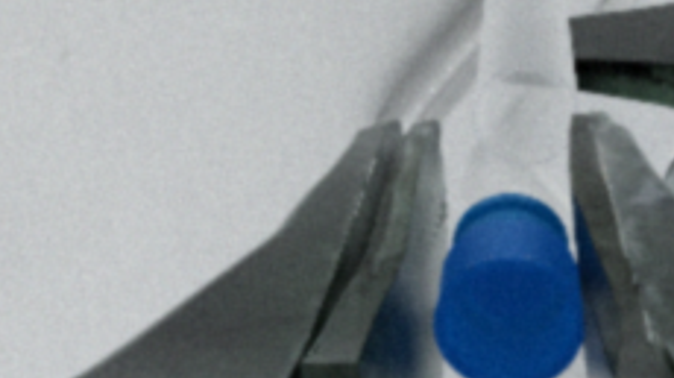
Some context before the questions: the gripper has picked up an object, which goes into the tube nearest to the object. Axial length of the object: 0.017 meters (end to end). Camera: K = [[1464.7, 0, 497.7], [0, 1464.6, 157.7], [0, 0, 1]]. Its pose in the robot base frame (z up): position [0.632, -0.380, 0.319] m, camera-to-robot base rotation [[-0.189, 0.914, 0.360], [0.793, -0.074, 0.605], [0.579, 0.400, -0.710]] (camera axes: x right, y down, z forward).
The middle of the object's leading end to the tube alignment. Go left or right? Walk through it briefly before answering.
Leading end at [510, 239], tube at [526, 117]
Gap along the axis ≈ 28.7 mm
Pushed straight in, it lands at [512, 133]
Its miss has a component of 14.6 px left
Scale that way ≈ 8.86 px/mm
Offset = 14.6 / 8.86 = 1.6 mm
Answer: right
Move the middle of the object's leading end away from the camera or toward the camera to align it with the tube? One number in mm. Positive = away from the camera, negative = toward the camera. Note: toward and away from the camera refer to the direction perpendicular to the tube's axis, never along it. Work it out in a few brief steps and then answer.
Leading end at [510, 239], tube at [526, 117]
Gap along the axis ≈ 28.7 mm
Pushed straight in, it lands at [512, 133]
Its miss has a component of 16.7 px away from the camera
Scale that way ≈ 8.32 px/mm
Offset = 16.7 / 8.32 = 2.0 mm
Answer: -2.0
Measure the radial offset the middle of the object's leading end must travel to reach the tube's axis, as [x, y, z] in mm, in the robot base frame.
[-2.3, 1.0, 0.7]
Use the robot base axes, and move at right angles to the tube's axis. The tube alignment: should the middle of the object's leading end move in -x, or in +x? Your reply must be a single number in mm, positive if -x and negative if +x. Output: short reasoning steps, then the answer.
Move right ≈ 1.6 mm, along [-0.19, 0.78, 0.59]
Move away from the camera ≈ -2.0 mm, along [0.98, 0.15, 0.12]
x: 1.6 × -0.19 + -2.0 × 0.98 = -2.3 mm
Answer: 2.3
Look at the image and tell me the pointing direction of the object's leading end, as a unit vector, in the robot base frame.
[-0.03, 0.60, -0.80]
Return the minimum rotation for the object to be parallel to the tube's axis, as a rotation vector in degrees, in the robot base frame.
[0, -1, -1]
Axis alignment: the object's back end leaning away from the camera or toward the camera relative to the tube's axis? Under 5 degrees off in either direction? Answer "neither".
neither
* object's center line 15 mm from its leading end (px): [509, 316]
